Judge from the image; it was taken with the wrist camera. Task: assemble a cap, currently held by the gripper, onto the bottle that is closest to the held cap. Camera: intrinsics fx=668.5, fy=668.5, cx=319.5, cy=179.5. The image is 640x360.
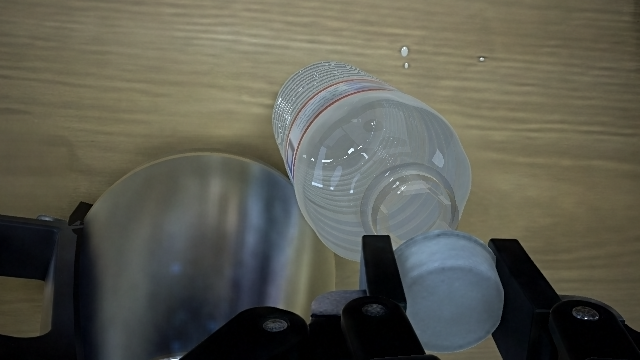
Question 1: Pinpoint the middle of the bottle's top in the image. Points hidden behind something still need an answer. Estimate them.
(418, 221)

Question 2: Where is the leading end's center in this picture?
(439, 279)

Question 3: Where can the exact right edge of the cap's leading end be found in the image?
(498, 280)

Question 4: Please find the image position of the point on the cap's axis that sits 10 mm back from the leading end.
(446, 305)

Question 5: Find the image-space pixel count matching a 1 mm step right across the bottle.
3.3

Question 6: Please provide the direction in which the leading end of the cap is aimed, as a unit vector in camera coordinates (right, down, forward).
[0.00, -0.47, 0.88]

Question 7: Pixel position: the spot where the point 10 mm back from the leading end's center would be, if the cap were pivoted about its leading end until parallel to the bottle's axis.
(452, 296)

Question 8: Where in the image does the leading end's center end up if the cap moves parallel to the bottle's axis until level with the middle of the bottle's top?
(401, 229)

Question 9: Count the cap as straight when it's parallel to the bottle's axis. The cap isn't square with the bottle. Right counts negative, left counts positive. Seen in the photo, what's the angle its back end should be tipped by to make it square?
-7°

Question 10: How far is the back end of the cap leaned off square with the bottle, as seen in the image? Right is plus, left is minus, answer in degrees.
-7°

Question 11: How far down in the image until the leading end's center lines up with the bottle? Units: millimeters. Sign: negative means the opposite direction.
-2.3

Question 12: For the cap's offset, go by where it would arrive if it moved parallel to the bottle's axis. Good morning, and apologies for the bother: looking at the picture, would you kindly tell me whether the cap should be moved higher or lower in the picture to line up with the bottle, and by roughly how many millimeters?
Higher, by 2.3 mm

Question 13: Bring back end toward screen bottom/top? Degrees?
Toward screen top, 13°

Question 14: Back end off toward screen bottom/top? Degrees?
Toward screen bottom, 13°
